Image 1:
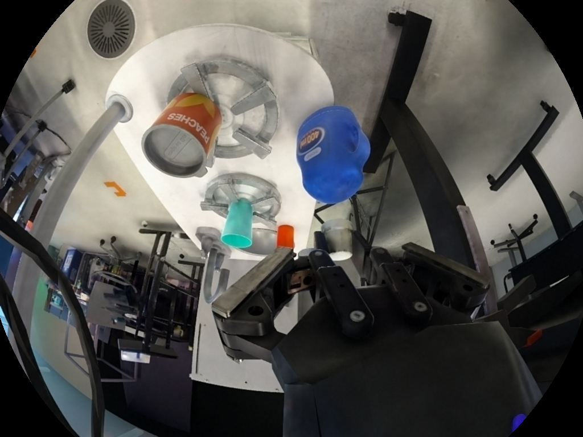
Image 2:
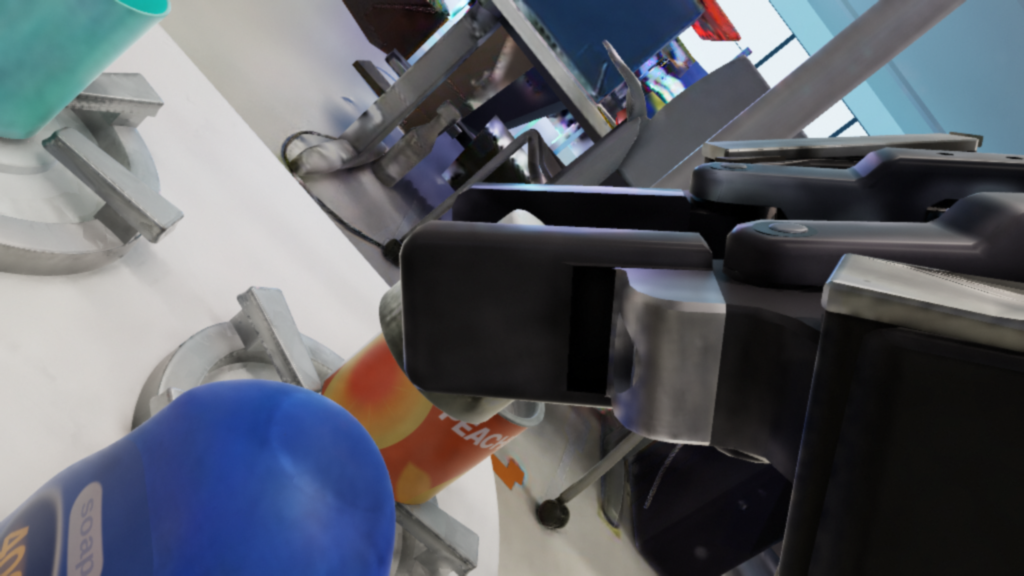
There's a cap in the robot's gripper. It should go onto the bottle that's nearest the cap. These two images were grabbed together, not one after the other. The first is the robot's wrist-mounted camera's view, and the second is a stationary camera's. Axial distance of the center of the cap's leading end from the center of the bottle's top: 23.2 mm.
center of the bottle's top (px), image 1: (337, 198)
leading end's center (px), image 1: (336, 226)
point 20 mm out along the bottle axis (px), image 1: (339, 219)
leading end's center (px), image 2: (437, 355)
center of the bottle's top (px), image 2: (357, 463)
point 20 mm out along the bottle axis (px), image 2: (445, 397)
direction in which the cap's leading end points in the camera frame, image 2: [-0.75, 0.59, 0.30]
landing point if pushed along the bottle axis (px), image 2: (336, 434)
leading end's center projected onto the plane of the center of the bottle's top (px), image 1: (334, 202)
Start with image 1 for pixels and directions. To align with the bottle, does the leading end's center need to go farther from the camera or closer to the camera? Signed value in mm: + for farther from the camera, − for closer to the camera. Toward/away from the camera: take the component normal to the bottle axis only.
-5
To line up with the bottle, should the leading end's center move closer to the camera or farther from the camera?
closer
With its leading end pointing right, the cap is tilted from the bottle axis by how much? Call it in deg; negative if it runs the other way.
-1
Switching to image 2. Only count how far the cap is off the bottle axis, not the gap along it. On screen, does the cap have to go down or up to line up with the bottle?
Down
